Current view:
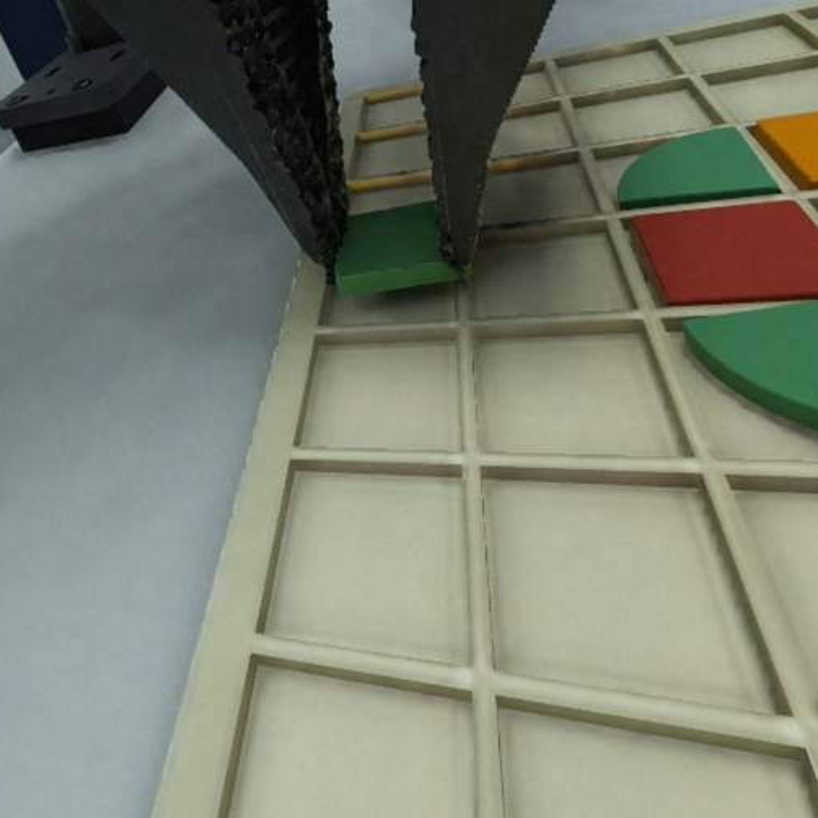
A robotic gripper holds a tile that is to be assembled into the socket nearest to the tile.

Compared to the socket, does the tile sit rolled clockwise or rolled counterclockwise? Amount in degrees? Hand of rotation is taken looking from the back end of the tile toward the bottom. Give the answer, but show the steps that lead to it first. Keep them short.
Across its bottom, its midline runs from [335, 264] to [456, 244]
Matched to the socket, that would run from [335, 258] to [458, 250]
So it's rolled about 12° counterclockwise
=> Counterclockwise, 12 degrees
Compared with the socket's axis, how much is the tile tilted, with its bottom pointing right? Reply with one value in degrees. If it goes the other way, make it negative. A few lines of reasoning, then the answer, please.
Bottom at [394, 254]
10 mm back along its center line: [388, 215]
If it were straight, that would be at [386, 217]
The difference has a component of 2.5 px right
At about 4.93 px/mm, that's 2.5 / 4.93 = 0.5 mm
Its back end leans asin(0.5 / 10) = 3° that way, so its bottom points left
=> -3
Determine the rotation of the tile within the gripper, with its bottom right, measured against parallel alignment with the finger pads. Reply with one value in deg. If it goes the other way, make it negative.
0
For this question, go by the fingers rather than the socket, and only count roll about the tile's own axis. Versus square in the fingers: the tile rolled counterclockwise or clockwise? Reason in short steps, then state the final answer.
Across its bottom, its midline runs from [335, 264] to [456, 244]
Square in the fingers, that would run from [336, 255] to [457, 254]
So it's rolled about 18° counterclockwise
=> Counterclockwise
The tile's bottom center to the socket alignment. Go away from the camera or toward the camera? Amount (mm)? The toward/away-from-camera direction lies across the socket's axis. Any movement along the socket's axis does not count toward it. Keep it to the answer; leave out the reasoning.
Toward, 3.3 mm
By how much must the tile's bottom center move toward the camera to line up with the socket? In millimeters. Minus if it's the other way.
3.3
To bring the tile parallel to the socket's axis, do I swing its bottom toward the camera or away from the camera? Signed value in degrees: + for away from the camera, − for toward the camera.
5
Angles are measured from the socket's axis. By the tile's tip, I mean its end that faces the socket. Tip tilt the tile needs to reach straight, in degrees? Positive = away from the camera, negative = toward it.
+5°
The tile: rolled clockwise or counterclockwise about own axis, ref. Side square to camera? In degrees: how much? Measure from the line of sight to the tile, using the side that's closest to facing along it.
Counterclockwise, 5 degrees
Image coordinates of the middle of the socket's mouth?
[387, 279]
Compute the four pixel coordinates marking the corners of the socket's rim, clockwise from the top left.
[332, 247], [452, 235], [457, 319], [316, 326]
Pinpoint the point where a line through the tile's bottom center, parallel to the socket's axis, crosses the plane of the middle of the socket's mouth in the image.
[397, 267]
